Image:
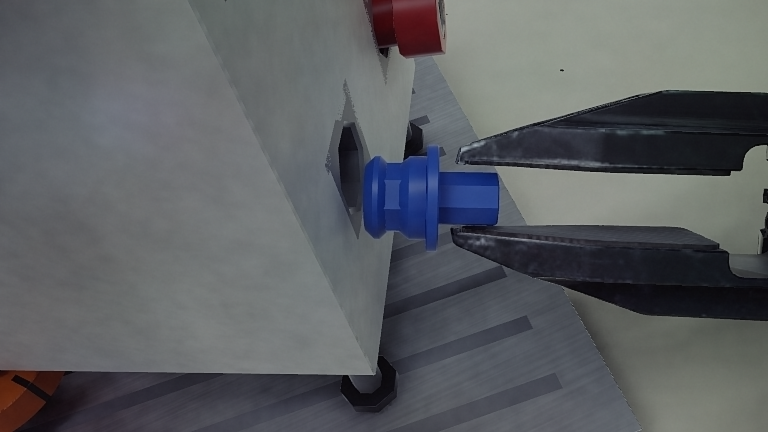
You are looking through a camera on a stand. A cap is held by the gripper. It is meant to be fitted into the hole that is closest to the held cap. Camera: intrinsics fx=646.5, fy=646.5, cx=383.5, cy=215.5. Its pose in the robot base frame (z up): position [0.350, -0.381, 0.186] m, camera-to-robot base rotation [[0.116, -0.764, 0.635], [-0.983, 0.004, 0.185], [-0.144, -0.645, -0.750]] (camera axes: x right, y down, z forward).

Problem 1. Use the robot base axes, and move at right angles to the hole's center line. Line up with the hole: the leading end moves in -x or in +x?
+x
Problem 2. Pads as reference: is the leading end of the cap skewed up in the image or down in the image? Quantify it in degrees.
0 degrees
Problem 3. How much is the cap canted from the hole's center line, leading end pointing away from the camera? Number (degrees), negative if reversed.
-9
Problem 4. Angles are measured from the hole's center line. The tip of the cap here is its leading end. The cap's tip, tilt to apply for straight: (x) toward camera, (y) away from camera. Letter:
y
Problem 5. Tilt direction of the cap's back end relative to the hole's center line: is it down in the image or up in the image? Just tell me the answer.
down
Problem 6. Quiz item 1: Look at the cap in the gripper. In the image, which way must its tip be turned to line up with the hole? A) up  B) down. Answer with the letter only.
B
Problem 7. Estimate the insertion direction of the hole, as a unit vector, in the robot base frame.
[0.00, 1.00, -0.06]
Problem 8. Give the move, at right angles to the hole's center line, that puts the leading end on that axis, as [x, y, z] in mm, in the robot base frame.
[9.9, 0.0, -0.2]
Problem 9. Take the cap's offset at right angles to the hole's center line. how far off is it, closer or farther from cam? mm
closer, 7.0 mm
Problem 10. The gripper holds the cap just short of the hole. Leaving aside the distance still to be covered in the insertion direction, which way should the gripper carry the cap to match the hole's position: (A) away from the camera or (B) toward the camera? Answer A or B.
A
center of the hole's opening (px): (351, 166)
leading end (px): (366, 197)
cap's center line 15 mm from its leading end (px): (435, 198)
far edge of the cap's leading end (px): (369, 195)
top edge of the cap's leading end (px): (366, 157)
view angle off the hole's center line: 74 degrees
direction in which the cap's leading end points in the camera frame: [-1.00, -0.02, 0.06]
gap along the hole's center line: 4.9 mm
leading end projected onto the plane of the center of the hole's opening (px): (344, 198)
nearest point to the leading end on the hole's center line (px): (372, 165)
